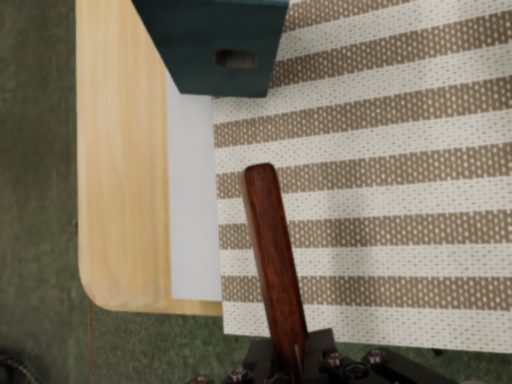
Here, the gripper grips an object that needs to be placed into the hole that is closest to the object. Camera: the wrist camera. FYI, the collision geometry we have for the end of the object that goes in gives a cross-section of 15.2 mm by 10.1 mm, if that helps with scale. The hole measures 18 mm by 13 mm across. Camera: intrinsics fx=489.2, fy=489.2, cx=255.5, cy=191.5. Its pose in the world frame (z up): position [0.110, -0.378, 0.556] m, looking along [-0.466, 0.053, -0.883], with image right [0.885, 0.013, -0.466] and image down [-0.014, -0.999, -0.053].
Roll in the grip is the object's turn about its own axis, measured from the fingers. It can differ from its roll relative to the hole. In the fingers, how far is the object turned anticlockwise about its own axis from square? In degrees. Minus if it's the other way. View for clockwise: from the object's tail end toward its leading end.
-18

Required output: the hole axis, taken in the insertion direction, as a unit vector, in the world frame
[0.04, 1.00, 0.00]

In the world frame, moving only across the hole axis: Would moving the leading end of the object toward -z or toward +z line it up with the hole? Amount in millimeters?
-z, 2.4 mm

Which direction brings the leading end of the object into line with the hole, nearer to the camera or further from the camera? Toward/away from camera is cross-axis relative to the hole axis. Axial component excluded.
further

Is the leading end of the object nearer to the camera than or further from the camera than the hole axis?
nearer

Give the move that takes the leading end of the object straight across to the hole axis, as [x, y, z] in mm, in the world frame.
[-10.6, 0.5, -2.4]
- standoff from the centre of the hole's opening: 34.1 mm

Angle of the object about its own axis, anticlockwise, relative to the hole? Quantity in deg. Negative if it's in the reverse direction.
-9
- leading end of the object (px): x=255, y=164
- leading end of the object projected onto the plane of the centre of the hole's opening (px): x=260, y=54
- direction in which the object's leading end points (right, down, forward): [-0.19, -0.98, 0.05]
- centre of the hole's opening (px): x=235, y=59

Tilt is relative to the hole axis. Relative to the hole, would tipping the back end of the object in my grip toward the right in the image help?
No

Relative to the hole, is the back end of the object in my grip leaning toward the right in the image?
Yes

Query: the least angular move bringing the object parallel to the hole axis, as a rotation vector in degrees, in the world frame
[-6, 0, -13]
